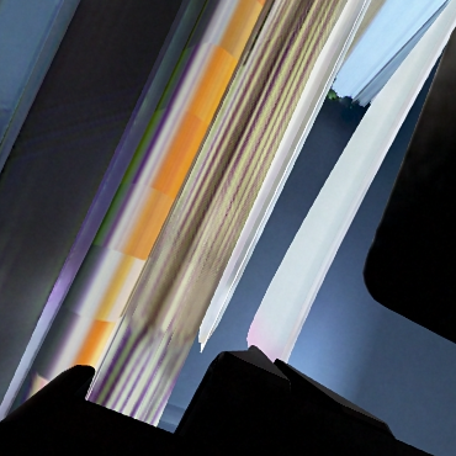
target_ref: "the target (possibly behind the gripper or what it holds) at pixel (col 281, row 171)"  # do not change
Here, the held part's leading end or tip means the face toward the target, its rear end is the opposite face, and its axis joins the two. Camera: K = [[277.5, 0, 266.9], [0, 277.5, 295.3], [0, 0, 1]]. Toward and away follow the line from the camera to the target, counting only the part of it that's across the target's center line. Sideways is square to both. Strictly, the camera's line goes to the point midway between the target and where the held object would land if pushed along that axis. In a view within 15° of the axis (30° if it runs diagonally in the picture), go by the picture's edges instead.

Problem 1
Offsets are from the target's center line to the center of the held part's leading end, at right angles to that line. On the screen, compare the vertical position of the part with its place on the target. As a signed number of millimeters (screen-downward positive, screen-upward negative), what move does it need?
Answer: -10 mm

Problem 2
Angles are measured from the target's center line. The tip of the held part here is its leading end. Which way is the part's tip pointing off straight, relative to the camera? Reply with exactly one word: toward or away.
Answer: away

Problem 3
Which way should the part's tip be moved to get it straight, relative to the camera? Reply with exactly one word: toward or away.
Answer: toward

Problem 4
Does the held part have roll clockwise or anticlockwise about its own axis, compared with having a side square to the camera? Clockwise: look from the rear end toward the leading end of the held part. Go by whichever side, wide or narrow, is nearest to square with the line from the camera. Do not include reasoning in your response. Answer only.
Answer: Clockwise

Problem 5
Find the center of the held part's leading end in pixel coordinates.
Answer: (317, 213)

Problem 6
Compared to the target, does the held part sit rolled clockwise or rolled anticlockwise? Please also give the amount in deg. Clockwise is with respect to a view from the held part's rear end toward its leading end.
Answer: 4 degrees anticlockwise

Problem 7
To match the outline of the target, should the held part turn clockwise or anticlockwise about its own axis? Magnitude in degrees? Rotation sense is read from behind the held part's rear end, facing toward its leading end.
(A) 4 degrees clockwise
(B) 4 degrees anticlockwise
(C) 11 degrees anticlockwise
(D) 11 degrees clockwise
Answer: A

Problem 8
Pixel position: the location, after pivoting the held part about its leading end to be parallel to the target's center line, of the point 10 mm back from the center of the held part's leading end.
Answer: (332, 221)

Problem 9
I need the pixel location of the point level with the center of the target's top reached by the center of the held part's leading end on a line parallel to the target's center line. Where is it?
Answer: (274, 188)

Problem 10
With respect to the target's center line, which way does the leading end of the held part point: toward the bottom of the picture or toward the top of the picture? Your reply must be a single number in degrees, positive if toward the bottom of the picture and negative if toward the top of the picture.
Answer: 0

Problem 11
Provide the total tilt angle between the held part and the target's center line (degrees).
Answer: 4
